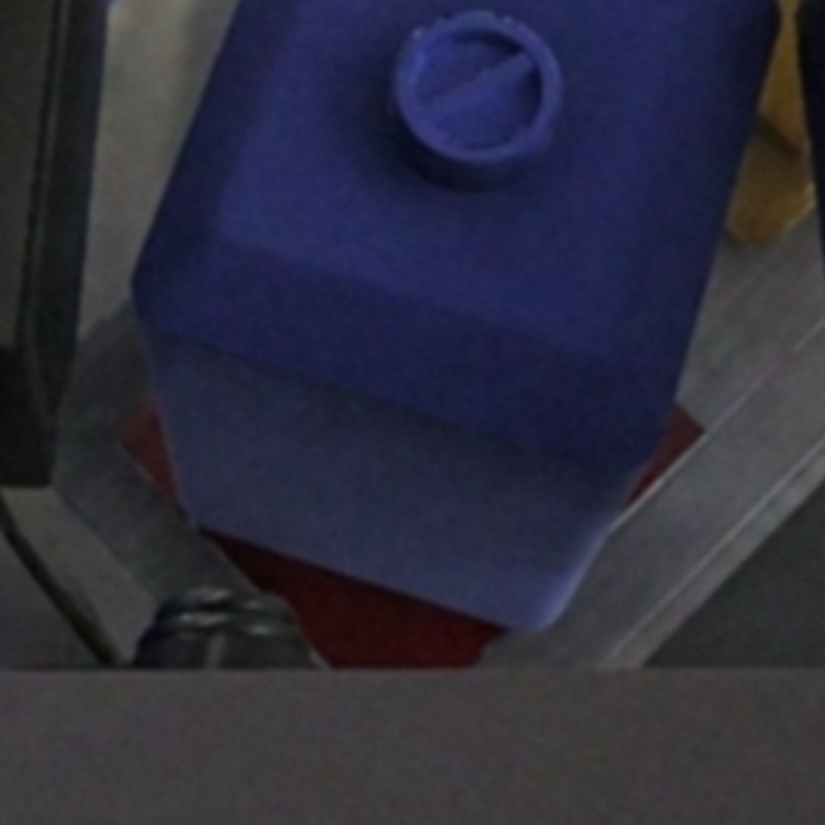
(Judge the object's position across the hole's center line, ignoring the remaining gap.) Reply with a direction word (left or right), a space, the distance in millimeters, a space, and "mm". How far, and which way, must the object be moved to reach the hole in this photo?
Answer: left 1 mm
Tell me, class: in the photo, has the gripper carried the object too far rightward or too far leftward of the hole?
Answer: It has carried it too far rightward.
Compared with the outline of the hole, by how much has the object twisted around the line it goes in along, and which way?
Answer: Anticlockwise, 28.3°.
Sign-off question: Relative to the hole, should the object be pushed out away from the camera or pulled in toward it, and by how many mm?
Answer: In toward the camera, 5 mm
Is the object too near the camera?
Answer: No
